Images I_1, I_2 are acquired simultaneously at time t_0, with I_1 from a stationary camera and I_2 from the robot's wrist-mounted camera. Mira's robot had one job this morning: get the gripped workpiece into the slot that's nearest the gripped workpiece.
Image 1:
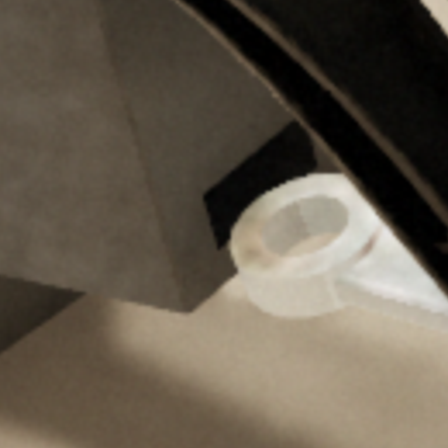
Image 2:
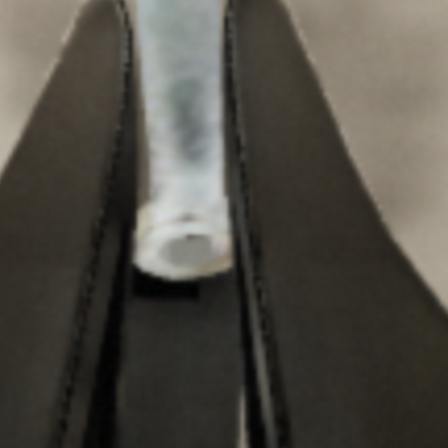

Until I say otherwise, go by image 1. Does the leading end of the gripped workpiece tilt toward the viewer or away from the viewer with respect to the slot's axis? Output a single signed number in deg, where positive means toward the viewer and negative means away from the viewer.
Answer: 1
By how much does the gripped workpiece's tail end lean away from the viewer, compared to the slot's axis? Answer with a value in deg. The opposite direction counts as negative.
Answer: 1
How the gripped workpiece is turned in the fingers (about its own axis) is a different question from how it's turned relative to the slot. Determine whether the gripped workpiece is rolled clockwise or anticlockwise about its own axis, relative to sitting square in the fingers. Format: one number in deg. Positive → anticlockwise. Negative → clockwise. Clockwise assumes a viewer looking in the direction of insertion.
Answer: 8
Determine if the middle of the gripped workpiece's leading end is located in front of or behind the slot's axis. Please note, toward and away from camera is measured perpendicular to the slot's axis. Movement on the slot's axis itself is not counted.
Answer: In front
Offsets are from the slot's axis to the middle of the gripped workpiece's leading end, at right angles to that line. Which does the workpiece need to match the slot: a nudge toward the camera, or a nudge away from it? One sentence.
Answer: It needs a nudge away from the camera.
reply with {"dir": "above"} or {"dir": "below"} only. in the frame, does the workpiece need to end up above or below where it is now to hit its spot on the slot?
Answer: {"dir": "above"}
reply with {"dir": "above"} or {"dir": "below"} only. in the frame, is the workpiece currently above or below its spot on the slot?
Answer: {"dir": "below"}
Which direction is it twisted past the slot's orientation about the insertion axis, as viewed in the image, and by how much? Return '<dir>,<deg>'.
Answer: counterclockwise,9
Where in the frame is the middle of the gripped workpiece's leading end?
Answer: (252, 228)
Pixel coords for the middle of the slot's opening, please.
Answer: (261, 180)
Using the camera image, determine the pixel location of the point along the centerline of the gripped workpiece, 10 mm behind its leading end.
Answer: (350, 255)
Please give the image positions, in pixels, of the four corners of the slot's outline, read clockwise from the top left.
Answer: (202, 195), (303, 111), (318, 166), (218, 250)
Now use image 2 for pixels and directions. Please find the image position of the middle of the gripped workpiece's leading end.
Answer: (190, 264)
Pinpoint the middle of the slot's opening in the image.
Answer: (140, 280)
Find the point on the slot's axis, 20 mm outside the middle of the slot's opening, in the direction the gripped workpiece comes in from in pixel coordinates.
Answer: (123, 196)
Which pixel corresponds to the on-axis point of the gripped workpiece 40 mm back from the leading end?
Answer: (179, 41)
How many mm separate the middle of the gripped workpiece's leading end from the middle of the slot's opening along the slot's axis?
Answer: 3.7 mm
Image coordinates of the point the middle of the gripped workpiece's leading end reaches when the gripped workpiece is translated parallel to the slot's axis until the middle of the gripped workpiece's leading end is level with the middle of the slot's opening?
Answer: (192, 277)
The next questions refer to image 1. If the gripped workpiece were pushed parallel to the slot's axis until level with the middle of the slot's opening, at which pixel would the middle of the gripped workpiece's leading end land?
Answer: (218, 221)
